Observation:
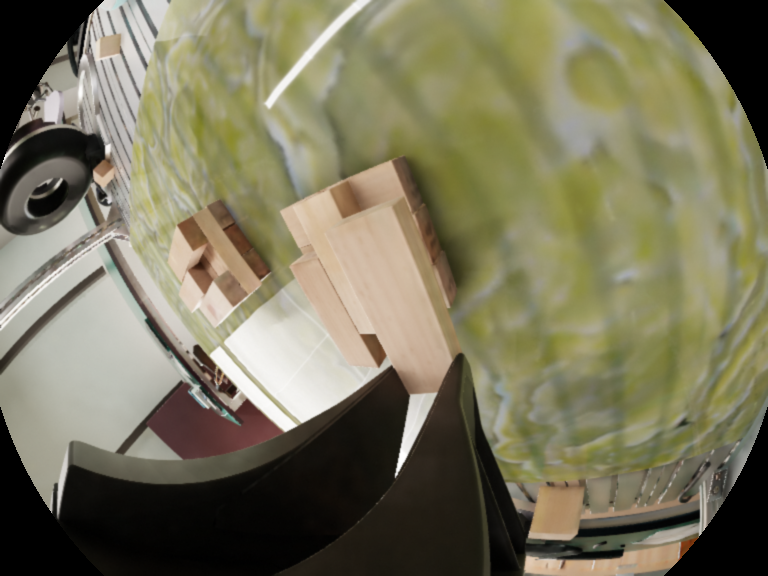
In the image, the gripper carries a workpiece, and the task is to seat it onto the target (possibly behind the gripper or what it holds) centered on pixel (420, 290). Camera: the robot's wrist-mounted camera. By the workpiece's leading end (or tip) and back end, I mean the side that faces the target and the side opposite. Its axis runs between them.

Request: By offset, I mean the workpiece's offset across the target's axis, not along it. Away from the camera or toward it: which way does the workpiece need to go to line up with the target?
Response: away
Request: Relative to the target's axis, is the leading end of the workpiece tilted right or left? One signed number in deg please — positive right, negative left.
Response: -6
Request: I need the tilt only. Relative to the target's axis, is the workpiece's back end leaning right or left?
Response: Right
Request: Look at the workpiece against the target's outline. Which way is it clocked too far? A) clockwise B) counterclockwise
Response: B
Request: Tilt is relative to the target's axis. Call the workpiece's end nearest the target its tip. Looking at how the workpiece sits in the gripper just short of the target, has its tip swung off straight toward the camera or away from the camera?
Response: Its tip has swung 8° away from the camera.
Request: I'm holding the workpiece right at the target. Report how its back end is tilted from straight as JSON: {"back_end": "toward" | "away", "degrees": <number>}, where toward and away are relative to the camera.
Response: {"back_end": "toward", "degrees": 8}
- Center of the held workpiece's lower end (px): (411, 299)
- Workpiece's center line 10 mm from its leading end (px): (405, 314)
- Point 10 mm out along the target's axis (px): (413, 302)
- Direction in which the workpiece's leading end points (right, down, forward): [0.29, -0.50, 0.82]
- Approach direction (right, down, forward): [0.42, -0.55, 0.72]
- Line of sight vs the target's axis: 40°
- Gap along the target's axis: 24.7 mm
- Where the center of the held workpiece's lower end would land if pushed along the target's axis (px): (431, 267)
